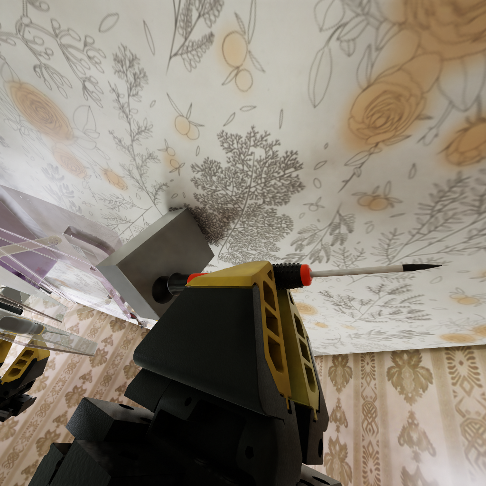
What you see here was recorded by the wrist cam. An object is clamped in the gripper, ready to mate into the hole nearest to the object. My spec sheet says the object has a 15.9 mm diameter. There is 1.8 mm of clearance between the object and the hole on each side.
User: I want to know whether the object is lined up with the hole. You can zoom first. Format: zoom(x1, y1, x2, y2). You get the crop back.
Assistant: zoom(130, 240, 230, 340)
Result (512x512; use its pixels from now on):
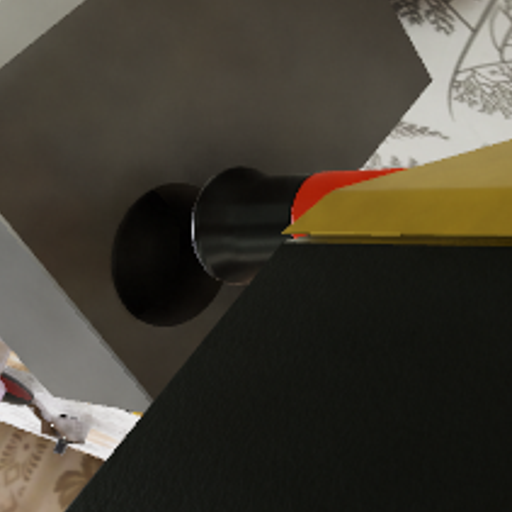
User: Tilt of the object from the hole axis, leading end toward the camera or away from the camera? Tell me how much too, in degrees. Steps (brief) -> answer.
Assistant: If it were straight, the object would be seen about 39° from end-on
It's seen about 42° from end-on
Its rear end leans 42 - 39 = 3° away from the camera, so its leading end points toward the camera
So: toward, 3 degrees
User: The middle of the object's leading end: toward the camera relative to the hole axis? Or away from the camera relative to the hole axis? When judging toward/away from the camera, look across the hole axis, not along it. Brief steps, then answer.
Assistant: Leading end at (232, 225), hole at (173, 253)
Gap along the axis ≈ 8.4 mm
Pushed straight in, it lands at (192, 224)
Its miss has a component of 15.7 px away from the camera
Scale that way ≈ 5.97 px/mm
Offset = 15.7 / 5.97 = 2.6 mm
So: away
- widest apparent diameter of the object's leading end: 117 px
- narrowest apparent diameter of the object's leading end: 88 px
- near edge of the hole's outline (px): (111, 252)
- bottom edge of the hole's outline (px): (166, 327)
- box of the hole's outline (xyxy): [110, 182, 230, 326]
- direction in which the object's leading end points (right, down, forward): [-0.85, 0.14, 0.50]
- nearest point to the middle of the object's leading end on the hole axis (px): (213, 256)
